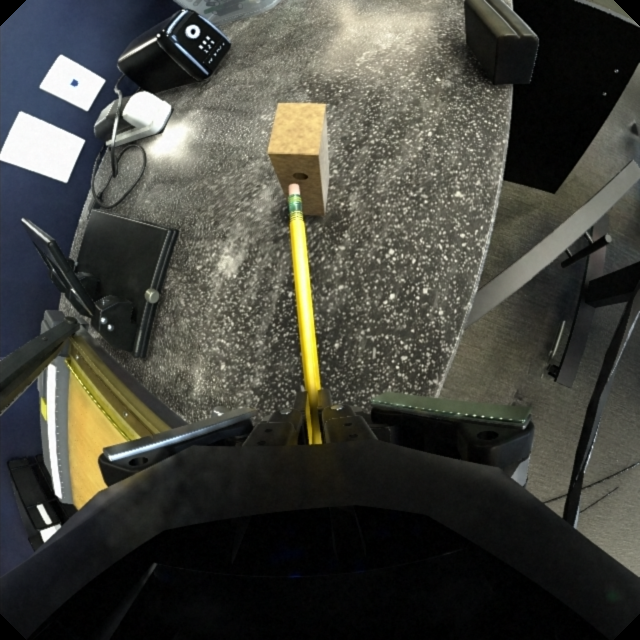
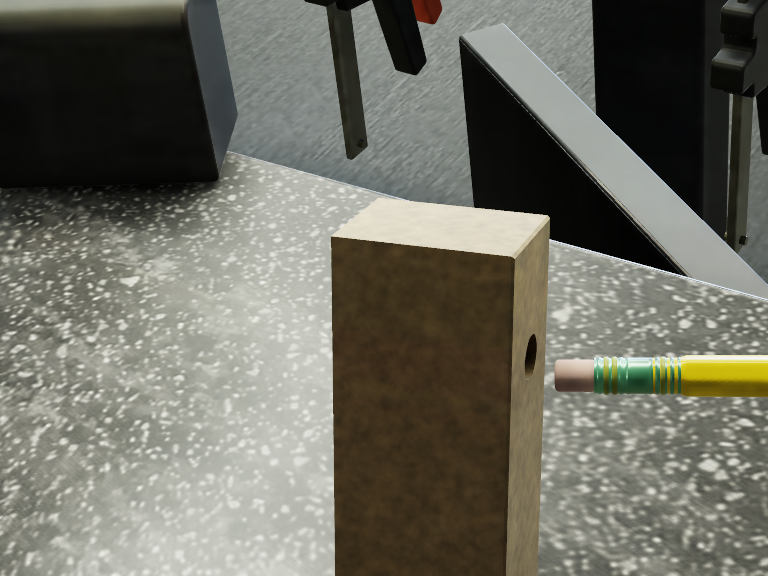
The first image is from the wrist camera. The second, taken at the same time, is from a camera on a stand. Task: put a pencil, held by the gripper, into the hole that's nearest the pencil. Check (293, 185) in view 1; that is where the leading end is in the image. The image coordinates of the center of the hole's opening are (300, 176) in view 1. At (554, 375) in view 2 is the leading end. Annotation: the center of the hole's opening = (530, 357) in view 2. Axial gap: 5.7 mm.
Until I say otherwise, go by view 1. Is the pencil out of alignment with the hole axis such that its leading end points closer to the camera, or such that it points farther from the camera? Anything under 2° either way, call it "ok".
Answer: farther

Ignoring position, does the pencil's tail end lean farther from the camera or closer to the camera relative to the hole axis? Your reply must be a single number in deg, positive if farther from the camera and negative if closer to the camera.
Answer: -5

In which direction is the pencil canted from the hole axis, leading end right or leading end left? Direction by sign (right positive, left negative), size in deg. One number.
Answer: -11

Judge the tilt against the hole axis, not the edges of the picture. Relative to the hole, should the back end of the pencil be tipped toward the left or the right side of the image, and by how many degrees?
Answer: Toward the left side, 11 degrees

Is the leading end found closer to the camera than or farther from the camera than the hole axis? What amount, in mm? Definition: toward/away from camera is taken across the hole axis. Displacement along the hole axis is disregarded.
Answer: farther, 2.4 mm

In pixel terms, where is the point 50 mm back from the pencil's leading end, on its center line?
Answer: (300, 267)

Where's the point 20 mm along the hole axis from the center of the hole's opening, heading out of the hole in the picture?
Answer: (295, 207)

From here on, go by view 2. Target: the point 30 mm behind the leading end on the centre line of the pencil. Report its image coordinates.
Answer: (713, 376)

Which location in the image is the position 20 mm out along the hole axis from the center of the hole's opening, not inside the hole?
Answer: (632, 370)

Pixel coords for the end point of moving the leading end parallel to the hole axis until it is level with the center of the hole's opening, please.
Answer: (526, 371)

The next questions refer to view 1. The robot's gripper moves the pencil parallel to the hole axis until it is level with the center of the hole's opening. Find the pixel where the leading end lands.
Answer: (294, 177)

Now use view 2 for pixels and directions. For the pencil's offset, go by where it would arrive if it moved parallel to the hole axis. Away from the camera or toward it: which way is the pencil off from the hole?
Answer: toward

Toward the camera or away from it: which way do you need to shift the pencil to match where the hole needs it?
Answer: Away
